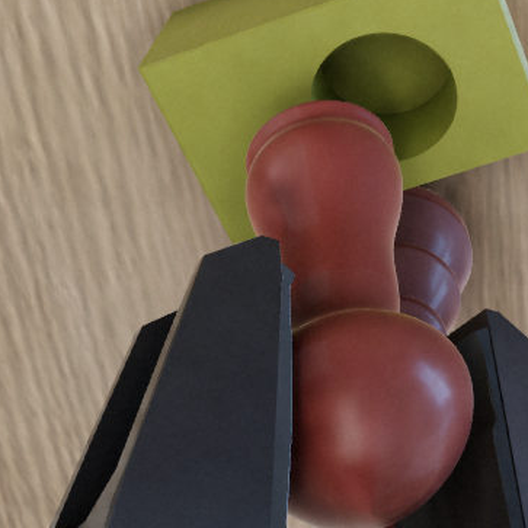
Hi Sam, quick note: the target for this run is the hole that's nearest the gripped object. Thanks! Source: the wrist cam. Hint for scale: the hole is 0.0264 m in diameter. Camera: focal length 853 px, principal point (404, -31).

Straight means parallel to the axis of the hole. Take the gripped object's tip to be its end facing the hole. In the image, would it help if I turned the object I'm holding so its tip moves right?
Yes
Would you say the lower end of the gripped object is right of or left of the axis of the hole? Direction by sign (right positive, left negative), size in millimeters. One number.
-10
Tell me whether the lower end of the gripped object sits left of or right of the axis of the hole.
Left
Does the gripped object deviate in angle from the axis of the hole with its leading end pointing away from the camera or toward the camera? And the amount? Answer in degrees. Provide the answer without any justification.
7° toward
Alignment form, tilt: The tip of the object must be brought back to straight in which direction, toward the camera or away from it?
The tip must be brought back 7° away from the camera.
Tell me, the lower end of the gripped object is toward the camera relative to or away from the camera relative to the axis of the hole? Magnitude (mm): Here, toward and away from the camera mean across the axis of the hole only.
4 mm away
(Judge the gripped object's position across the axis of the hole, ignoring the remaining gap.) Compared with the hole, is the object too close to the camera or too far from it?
Too far
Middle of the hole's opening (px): (384, 99)
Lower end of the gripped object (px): (320, 156)
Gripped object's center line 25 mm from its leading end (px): (336, 273)
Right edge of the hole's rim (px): (457, 106)
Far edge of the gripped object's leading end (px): (314, 211)
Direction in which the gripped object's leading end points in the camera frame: [-0.18, -0.47, 0.86]
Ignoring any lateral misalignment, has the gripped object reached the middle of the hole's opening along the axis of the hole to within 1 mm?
No
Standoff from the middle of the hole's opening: 13 mm
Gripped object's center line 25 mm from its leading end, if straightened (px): (304, 256)
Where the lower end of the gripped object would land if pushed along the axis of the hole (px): (326, 115)
